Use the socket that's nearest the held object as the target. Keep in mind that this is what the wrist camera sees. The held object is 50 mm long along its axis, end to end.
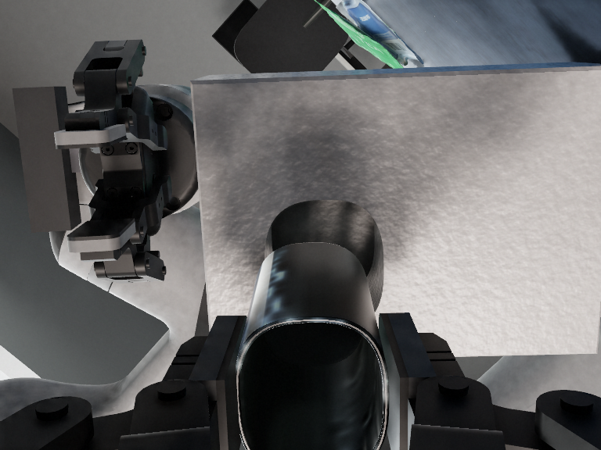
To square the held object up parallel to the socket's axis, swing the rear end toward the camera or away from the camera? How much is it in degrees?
toward, 1°
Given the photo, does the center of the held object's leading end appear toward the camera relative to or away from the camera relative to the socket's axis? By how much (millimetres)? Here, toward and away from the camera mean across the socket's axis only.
away, 9.9 mm
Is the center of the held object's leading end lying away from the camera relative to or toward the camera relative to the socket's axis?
away
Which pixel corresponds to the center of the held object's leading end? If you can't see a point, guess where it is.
(312,305)
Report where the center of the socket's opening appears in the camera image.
(324,268)
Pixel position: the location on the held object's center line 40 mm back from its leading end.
(311,378)
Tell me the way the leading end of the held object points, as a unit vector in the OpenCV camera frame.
[0.02, -0.28, 0.96]
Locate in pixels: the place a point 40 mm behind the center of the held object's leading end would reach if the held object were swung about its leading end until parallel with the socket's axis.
(311,374)
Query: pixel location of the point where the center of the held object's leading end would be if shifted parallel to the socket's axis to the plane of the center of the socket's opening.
(312,302)
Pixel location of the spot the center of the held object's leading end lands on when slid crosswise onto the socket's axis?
(324,271)
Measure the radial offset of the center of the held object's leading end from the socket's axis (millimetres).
10.5 mm
